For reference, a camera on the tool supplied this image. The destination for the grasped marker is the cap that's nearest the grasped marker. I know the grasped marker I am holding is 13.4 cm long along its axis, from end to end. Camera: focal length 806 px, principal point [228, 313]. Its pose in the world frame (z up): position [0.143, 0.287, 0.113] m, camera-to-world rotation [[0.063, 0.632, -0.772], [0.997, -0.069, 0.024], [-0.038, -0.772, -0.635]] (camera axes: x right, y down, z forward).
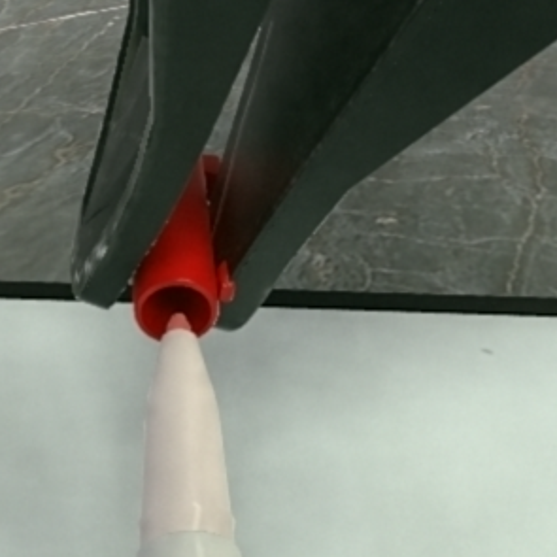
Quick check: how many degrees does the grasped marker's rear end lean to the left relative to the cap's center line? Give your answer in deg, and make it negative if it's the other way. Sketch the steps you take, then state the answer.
Leading end at [178, 316]
20 mm back along its center line: [183, 448]
If it were straight, that would be at [186, 439]
The difference has a component of 2.8 px to the left
At about 9.54 px/mm, that's 2.8 / 9.54 = 0.3 mm
Its rear end leans asin(0.3 / 20) = 1° that way, so its leading end points to the right
Final answer: 1
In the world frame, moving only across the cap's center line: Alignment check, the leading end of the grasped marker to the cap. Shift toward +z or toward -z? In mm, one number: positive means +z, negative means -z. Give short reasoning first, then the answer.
Move to the right ≈ -0.3 mm, along [-0.02, 1.00, -0.03]
Move further from the camera ≈ -0.2 mm, along [-0.01, -0.03, -1.00]
z: -0.3 × -0.03 + -0.2 × -1.0 = 0.2 mm
Final answer: 0.2
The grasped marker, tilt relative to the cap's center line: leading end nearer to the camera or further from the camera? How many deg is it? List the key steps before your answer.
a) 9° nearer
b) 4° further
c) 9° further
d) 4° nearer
If it were straight, the grasped marker would be seen about 40° from end-on
It's seen about 44° from end-on
Its rear end leans 44 - 40 = 4° further from the camera, so its leading end points nearer to the camera
Final answer: d
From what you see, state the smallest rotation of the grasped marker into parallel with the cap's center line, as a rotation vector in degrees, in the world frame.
[0, -4, 1]
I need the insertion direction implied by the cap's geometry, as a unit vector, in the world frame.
[-1.00, -0.02, 0.02]
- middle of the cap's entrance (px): [176, 313]
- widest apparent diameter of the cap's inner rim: 72 px
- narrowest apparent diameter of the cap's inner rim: 54 px
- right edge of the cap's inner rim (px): [211, 311]
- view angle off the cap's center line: 40°
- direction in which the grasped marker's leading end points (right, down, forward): [-0.07, -0.69, 0.72]
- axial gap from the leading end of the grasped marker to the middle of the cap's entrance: 0.4 mm
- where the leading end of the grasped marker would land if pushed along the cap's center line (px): [178, 314]
